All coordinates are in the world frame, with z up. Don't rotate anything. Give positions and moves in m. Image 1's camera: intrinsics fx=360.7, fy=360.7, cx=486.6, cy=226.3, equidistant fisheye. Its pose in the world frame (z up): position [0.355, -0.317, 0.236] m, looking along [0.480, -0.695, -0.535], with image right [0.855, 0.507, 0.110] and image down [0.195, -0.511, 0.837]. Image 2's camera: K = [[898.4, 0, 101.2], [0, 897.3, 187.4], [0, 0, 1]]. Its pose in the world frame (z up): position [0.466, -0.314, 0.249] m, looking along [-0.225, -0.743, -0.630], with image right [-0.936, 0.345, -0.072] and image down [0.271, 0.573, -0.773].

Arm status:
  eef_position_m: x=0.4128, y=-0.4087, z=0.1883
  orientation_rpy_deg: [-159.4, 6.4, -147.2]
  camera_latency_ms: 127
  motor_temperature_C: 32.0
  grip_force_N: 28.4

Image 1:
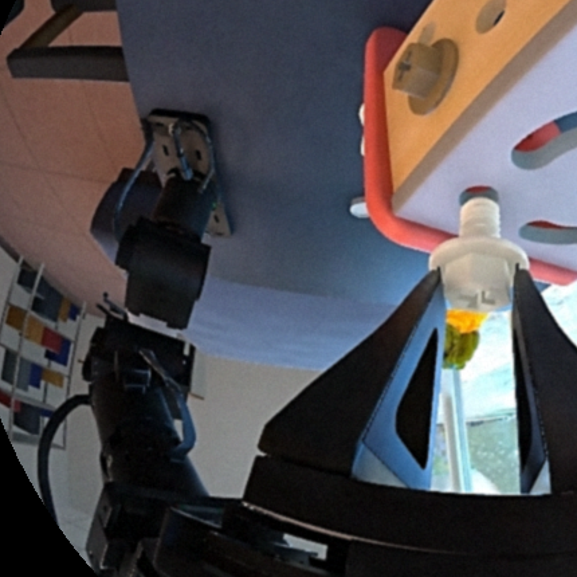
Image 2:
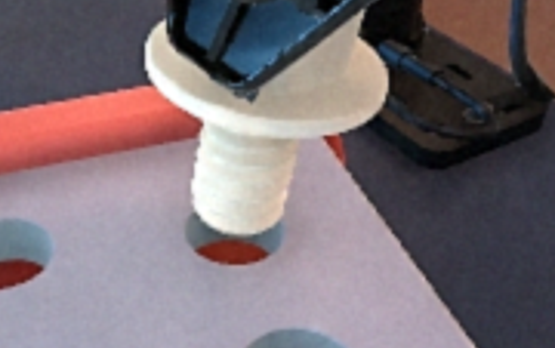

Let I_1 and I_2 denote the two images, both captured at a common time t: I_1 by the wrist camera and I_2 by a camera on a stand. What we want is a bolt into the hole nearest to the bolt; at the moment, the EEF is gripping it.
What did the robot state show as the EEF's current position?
x=0.4128, y=-0.4087, z=0.1883
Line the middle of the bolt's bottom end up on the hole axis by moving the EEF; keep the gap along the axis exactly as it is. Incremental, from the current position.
x=-0.0003, y=-0.0007, z=0.0000
